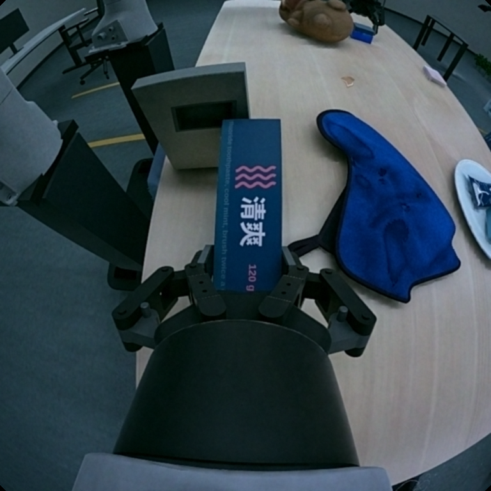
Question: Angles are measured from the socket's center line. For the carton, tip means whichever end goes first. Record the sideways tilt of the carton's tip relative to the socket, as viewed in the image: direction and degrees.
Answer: Left, 3°

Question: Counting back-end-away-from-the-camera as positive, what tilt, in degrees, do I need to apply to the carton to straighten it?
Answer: -13 degrees

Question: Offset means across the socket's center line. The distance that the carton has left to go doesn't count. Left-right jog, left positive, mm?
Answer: 45 mm
